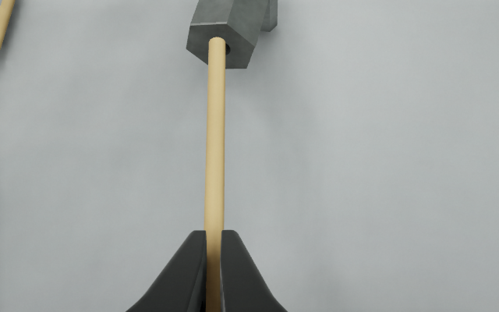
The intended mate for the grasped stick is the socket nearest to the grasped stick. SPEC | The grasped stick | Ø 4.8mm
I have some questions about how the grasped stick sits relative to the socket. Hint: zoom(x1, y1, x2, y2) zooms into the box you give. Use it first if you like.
zoom(110, 0, 290, 180)
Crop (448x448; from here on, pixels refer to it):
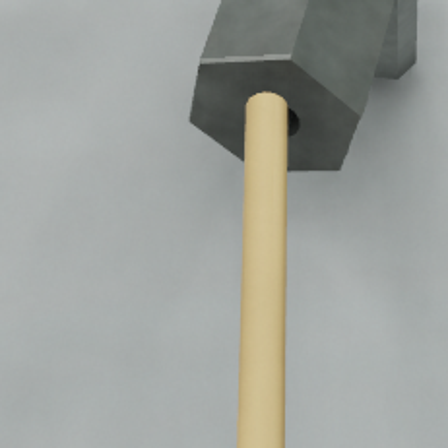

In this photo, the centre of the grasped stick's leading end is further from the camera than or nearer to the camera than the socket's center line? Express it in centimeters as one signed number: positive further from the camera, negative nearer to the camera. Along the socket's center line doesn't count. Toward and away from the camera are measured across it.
-0.88

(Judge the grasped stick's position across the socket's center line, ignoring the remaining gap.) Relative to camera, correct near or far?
Far

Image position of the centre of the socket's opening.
(272, 119)

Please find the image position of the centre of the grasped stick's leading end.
(267, 104)

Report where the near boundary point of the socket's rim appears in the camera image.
(278, 102)

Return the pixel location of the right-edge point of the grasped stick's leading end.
(287, 107)

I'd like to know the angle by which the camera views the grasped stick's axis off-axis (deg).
50°

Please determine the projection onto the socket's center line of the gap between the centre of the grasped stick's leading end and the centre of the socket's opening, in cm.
0.51 cm

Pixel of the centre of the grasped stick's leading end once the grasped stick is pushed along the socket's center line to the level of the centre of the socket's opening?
(277, 70)

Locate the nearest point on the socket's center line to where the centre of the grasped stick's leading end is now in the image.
(262, 151)

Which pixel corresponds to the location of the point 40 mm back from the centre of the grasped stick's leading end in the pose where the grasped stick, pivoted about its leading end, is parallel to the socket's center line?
(169, 409)
